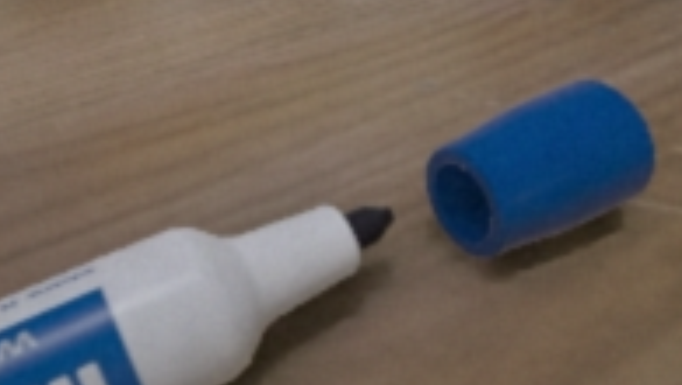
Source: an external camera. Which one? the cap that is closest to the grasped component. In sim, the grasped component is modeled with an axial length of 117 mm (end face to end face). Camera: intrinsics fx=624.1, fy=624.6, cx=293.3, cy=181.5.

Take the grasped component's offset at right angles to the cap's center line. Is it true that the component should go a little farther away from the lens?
No

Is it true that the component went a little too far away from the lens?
Yes

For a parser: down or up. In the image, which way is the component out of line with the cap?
up

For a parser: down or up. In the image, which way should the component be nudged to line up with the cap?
down
